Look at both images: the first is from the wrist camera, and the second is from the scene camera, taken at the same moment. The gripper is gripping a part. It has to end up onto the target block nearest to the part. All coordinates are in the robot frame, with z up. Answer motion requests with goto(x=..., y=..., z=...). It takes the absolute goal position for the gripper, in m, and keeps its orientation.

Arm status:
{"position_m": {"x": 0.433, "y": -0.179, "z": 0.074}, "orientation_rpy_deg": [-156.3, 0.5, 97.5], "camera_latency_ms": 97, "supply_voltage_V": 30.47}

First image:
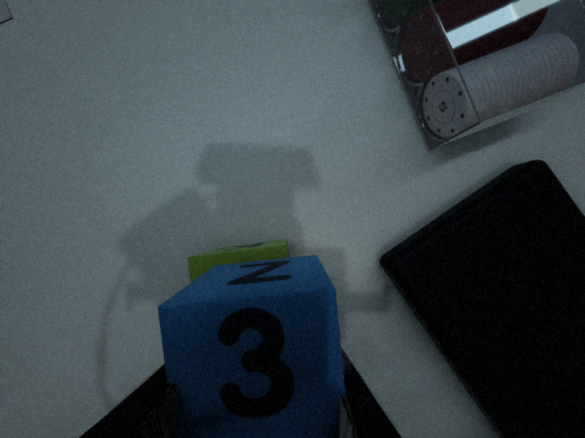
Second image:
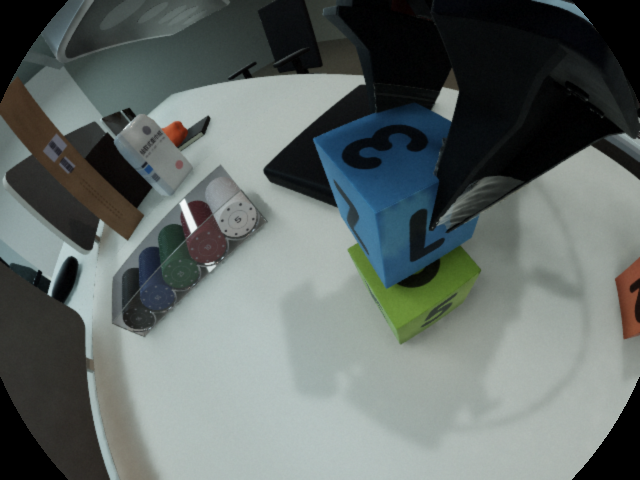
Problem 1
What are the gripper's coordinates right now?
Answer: {"x": 0.433, "y": -0.179, "z": 0.074}
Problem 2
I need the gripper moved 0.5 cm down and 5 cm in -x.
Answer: goto(x=0.383, y=-0.179, z=0.069)
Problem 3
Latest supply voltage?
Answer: 30.47 V
